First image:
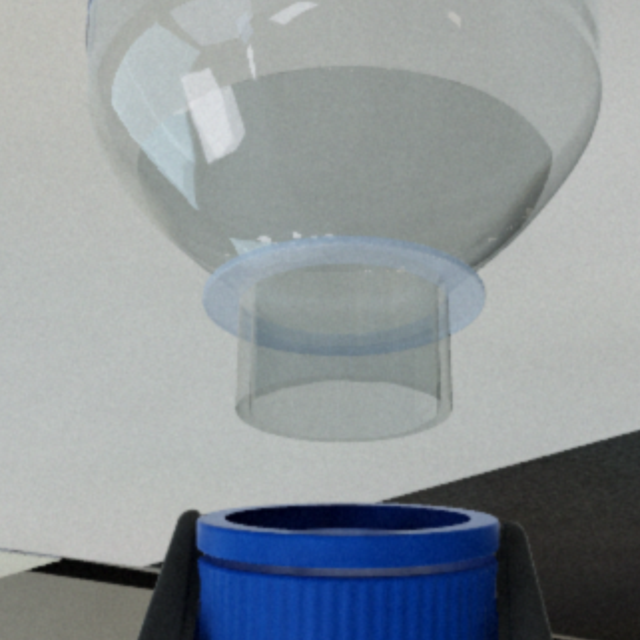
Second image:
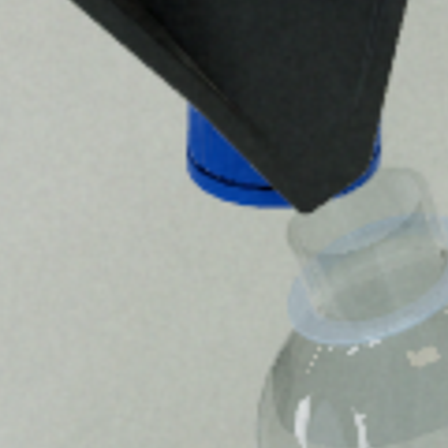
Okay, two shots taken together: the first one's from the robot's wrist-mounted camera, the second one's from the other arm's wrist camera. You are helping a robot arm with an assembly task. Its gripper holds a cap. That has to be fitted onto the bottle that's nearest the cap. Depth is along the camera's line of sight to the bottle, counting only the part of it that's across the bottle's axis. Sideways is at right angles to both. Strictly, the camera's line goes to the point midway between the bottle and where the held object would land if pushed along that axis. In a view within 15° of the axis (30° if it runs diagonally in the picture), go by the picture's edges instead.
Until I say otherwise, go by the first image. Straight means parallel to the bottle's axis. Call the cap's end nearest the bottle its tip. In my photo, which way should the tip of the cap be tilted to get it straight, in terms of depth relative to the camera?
Away from the camera

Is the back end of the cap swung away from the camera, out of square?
Yes

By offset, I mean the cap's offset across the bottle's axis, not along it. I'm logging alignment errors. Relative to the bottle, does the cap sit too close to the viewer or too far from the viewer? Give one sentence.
It sits too close to the viewer.
